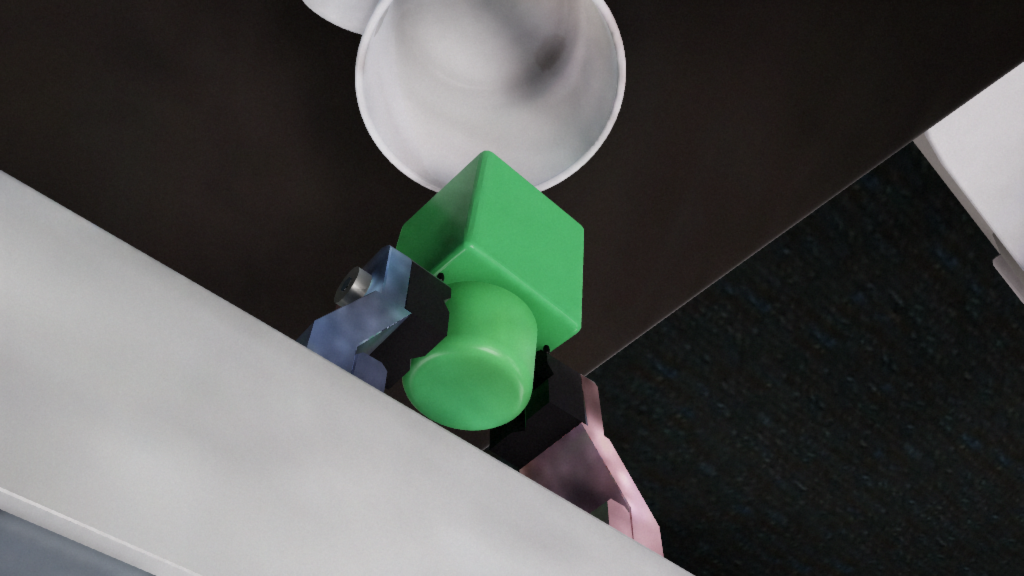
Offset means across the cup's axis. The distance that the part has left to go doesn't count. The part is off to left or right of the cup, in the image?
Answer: Left
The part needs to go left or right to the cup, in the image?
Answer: Right
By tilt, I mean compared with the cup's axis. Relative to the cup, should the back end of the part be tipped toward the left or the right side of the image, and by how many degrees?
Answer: Toward the right side, 8 degrees
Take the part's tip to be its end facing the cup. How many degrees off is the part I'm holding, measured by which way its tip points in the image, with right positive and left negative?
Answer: 8°
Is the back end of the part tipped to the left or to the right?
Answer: left
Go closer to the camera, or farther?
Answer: Closer.
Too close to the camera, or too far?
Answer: Too far.
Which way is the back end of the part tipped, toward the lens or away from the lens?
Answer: Away from the lens
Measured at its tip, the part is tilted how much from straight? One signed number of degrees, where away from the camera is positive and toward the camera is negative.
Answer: -4°
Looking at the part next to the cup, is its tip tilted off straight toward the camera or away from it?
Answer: Its tip is tilted off toward the camera.
